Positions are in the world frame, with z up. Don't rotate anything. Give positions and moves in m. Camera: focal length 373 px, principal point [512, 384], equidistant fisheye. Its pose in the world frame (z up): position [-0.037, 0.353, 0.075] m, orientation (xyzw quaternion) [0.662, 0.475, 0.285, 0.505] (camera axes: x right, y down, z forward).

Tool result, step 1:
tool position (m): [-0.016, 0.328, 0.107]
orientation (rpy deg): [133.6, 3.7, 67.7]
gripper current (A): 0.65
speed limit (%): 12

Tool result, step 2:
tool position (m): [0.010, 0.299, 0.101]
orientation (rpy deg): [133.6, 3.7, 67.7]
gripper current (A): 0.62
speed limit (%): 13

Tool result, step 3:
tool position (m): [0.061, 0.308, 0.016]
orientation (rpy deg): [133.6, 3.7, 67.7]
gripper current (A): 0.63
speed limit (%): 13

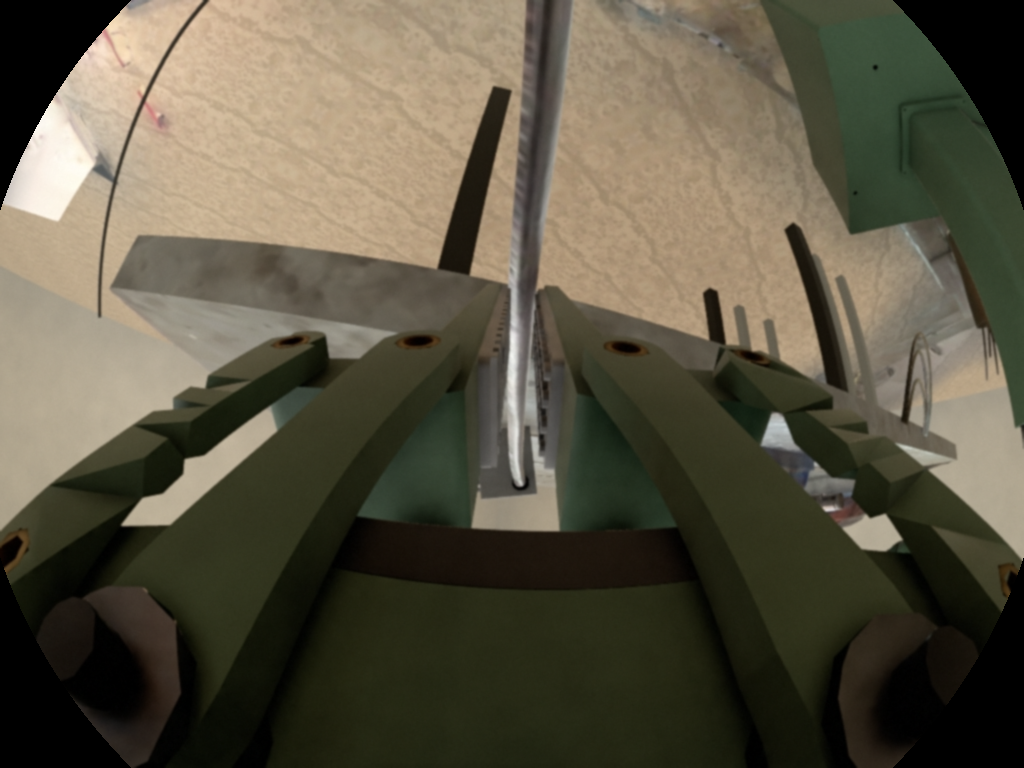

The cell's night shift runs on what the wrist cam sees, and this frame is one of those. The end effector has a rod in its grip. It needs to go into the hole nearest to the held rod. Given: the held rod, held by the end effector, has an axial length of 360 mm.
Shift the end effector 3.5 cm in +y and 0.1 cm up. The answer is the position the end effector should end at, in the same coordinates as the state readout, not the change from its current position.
[0.061, 0.343, 0.017]

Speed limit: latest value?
13%

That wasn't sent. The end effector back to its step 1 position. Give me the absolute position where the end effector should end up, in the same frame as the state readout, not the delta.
[-0.016, 0.328, 0.107]
